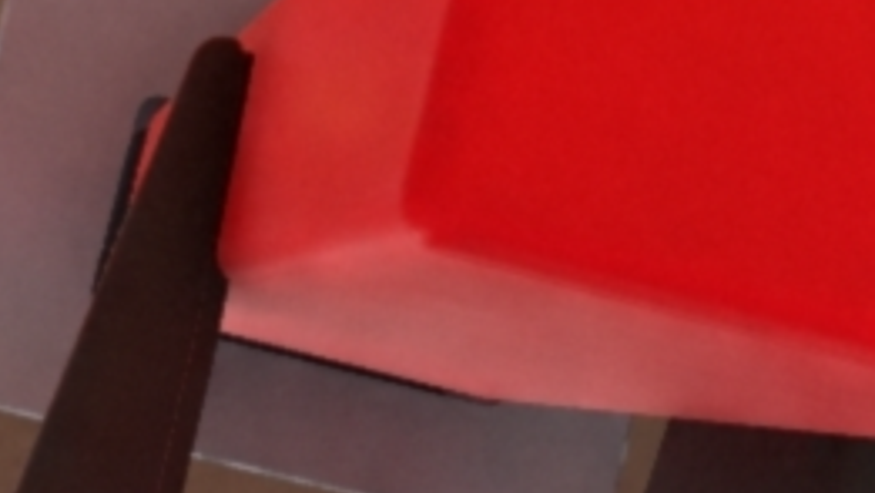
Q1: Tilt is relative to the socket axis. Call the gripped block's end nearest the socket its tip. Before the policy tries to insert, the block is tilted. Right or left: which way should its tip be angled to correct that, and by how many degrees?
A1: Right, 4 degrees

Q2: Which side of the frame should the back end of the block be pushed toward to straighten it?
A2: Left

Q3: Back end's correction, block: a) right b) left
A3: b

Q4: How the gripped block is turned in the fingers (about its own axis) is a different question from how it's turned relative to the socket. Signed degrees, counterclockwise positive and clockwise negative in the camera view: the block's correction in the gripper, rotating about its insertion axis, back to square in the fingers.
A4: 2°

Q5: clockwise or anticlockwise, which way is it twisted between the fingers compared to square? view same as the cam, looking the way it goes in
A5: clockwise

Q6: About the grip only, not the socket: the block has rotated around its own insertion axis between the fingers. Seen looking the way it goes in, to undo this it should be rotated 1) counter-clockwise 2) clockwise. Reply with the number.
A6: 1
